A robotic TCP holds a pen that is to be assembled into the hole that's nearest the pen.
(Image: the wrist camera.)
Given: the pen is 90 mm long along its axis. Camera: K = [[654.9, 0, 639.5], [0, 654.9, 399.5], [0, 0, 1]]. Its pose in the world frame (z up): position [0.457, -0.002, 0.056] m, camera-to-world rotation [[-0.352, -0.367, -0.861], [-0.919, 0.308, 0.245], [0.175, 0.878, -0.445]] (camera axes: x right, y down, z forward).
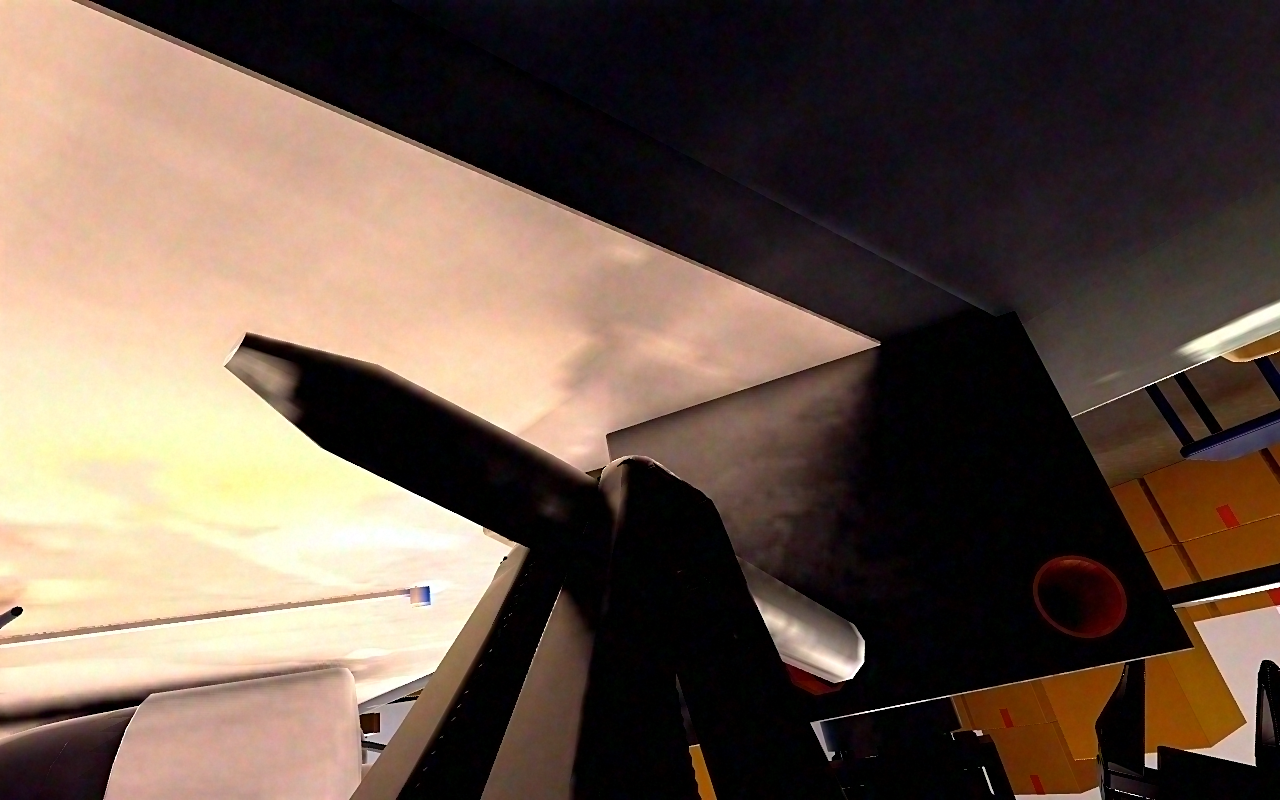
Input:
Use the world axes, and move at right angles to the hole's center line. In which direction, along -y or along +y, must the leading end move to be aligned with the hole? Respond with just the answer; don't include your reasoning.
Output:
+y
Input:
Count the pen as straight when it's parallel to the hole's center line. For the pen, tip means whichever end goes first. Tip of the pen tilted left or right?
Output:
Right
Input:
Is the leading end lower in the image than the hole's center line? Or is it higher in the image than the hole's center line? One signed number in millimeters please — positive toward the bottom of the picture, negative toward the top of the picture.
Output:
-0.4
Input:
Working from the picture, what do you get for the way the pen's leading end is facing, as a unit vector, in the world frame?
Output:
[-0.91, -0.32, 0.26]
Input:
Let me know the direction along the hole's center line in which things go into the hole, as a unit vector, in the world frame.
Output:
[-1.00, 0.00, 0.00]
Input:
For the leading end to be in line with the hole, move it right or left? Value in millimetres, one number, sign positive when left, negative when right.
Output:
+3.5
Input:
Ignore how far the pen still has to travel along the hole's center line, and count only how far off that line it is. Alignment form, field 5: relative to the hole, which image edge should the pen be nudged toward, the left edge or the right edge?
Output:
Left edge
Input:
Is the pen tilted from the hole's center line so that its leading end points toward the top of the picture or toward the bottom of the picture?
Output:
Down
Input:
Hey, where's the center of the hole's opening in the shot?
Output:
(816, 653)
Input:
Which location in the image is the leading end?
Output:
(836, 649)
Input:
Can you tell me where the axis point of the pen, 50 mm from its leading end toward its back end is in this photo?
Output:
(614, 538)
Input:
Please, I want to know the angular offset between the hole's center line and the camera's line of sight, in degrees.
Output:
6.8°
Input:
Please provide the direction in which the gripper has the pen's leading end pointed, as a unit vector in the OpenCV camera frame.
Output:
[0.66, 0.47, 0.59]
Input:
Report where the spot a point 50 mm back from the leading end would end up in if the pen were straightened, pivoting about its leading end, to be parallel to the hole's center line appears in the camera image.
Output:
(782, 628)
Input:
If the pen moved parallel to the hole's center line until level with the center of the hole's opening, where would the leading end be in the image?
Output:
(838, 650)
